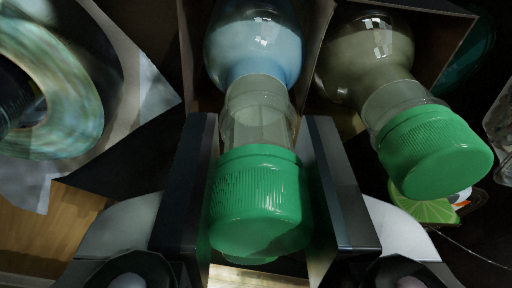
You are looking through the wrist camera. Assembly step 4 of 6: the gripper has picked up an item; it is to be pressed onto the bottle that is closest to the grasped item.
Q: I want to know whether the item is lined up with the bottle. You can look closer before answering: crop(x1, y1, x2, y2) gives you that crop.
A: crop(160, 90, 350, 280)
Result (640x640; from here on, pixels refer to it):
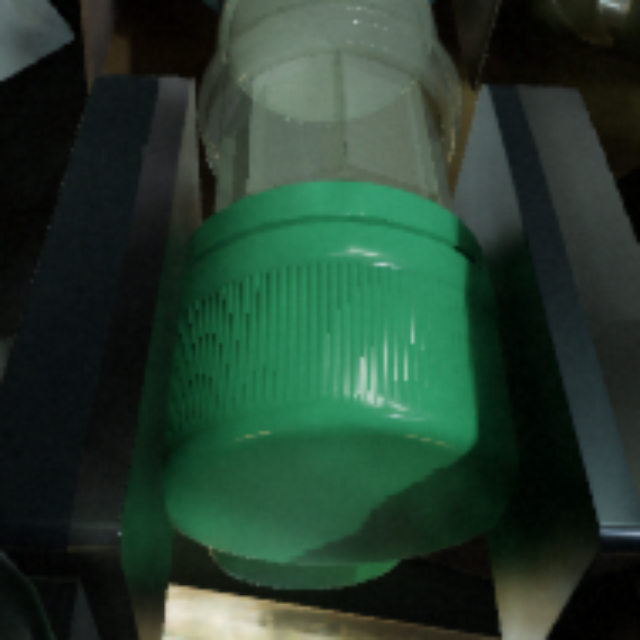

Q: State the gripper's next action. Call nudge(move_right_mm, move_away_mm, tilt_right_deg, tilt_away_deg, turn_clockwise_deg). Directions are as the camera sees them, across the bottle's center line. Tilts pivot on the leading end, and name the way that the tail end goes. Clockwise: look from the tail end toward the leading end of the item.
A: nudge(0.6, -0.3, 1, -4, 0)

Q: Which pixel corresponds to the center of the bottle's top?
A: (337, 255)

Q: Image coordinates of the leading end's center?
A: (331, 282)

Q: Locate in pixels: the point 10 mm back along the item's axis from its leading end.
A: (333, 394)

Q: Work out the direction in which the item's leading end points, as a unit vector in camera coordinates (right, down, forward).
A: [-0.01, -0.74, 0.67]

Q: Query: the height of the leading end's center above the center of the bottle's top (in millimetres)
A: 2.6

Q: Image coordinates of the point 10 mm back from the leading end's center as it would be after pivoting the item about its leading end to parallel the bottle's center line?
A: (335, 389)

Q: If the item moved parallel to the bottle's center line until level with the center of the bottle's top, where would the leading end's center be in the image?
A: (329, 258)

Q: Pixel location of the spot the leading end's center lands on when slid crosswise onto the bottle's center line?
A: (338, 279)
